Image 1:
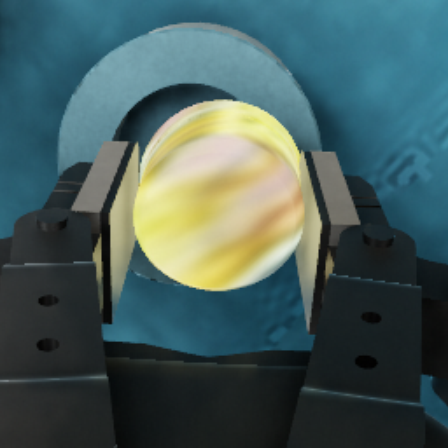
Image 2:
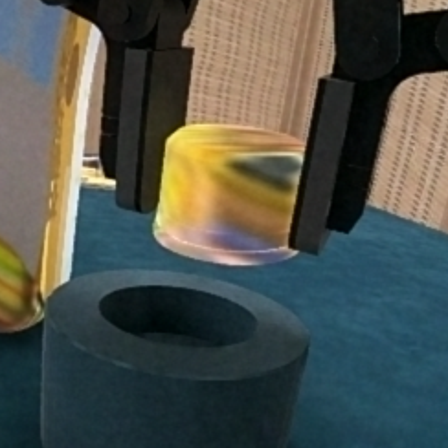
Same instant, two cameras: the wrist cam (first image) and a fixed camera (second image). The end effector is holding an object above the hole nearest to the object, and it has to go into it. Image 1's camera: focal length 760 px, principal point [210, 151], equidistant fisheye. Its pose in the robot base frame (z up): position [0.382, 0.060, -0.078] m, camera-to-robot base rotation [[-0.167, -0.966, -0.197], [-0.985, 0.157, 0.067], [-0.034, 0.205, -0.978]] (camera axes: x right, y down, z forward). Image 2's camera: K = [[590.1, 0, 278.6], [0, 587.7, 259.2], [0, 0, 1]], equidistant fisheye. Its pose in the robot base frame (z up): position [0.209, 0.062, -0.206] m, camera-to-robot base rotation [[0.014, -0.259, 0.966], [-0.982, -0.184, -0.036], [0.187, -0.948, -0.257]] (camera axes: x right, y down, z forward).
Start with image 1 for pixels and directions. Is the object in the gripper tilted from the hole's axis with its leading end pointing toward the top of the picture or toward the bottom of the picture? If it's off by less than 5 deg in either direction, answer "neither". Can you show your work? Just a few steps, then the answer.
Leading end at [220, 175]
20 mm back along its center line: [217, 214]
If it were straight, that would be at [218, 199]
The difference has a component of 15.6 px toward the bottom of the picture
At about 4.98 px/mm, that's 15.6 / 4.98 = 3.1 mm
Its tail end leans asin(3.1 / 20) = 9° that way, so its leading end points toward the top of the picture
Answer: up

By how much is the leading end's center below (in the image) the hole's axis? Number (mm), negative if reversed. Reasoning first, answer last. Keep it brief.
Leading end at [220, 175], hole at [188, 162]
Gap along the axis ≈ 21.4 mm
Pushed straight in, it lands at [222, 154]
Its miss has a component of 8.0 px toward the top of the picture
Scale that way ≈ 3.97 px/mm
Offset = 8.0 / 3.97 = 2.0 mm
Answer: -2.0

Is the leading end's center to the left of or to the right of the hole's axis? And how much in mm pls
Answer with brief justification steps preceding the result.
Leading end at [220, 175], hole at [188, 162]
Gap along the axis ≈ 21.4 mm
Pushed straight in, it lands at [222, 154]
Its miss has a component of 34.2 px to the right
Scale that way ≈ 4.08 px/mm
Offset = 34.2 / 4.08 = 8.4 mm
Answer: right, 8.4 mm
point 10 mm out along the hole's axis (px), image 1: [185, 171]
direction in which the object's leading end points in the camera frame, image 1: [0.04, -0.36, 0.93]
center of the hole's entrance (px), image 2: [179, 312]
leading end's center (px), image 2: [227, 235]
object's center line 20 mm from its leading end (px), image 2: [238, 153]
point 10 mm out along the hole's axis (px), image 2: [184, 274]
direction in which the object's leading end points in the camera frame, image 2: [-0.15, 0.90, 0.40]
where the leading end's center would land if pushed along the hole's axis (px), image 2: [213, 318]

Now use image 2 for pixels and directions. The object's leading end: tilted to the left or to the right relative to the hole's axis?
right
